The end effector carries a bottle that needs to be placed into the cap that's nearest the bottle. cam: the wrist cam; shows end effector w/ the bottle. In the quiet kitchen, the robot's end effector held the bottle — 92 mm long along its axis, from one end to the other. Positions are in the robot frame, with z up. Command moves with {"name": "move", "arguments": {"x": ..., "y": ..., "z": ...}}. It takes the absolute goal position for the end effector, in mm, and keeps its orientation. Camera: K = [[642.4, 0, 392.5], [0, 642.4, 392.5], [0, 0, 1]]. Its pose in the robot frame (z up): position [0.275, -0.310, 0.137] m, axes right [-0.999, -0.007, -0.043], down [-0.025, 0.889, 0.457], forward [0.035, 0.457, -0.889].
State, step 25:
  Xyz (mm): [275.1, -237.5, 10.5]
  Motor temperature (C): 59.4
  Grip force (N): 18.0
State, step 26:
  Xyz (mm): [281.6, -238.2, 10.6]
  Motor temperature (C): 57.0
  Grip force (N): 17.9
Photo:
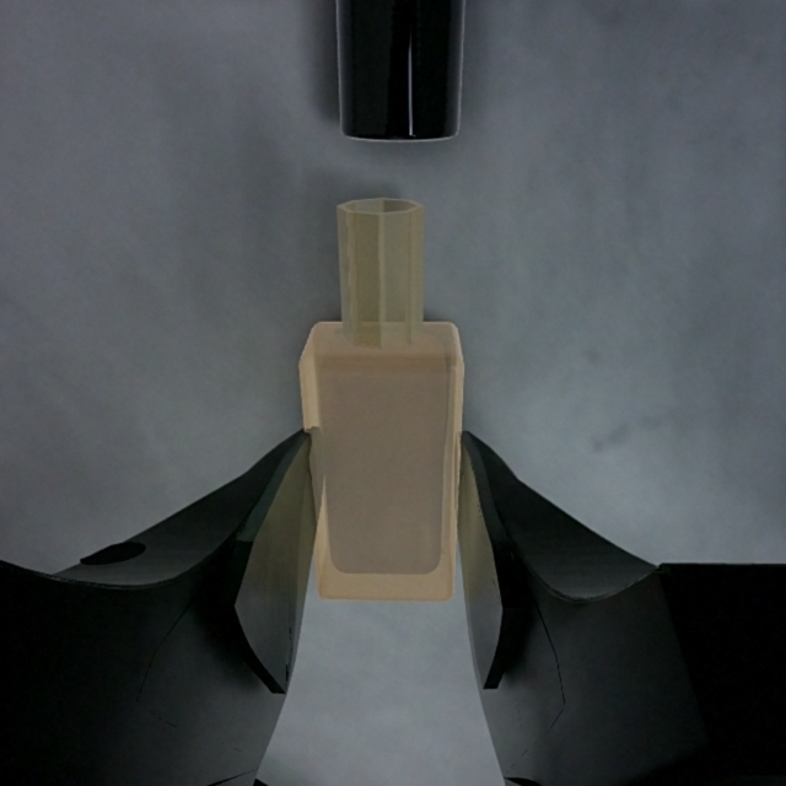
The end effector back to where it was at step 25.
{"name": "move", "arguments": {"x": 275.1, "y": -237.5, "z": 10.5}}
